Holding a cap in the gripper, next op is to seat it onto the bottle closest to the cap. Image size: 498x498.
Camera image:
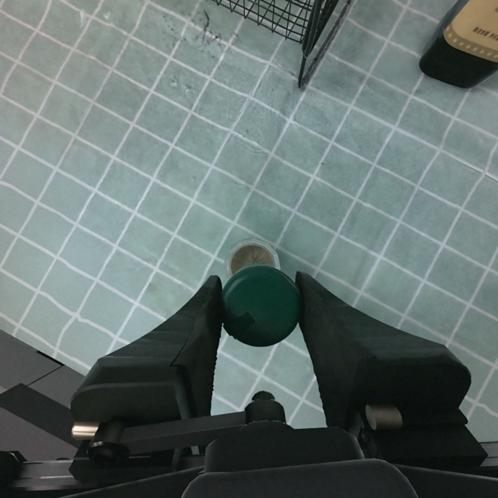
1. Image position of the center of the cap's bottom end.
[258, 293]
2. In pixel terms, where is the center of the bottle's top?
[251, 266]
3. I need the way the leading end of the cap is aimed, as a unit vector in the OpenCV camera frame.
[0.02, -0.11, 0.99]
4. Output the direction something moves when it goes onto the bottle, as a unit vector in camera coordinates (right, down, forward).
[0.03, 0.03, 1.00]
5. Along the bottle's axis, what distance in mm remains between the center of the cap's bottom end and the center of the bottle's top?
Hard to tell when looking along the axis: about 0 to 5 mm. A look from the side would settle it.
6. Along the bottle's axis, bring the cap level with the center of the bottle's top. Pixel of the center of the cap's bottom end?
[258, 292]
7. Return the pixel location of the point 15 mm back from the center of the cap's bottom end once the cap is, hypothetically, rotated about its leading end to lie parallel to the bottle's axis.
[258, 298]
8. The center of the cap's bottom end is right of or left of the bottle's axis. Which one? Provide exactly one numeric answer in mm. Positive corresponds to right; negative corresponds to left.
3.7
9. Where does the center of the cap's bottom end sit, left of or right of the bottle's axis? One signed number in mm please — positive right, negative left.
3.7
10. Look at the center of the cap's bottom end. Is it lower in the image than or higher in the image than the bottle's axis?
lower
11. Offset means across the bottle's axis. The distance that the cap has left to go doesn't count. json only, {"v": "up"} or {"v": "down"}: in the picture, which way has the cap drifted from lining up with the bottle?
{"v": "down"}
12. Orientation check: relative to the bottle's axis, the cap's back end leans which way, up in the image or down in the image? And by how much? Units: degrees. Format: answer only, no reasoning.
8° down
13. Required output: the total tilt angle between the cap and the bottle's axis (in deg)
8
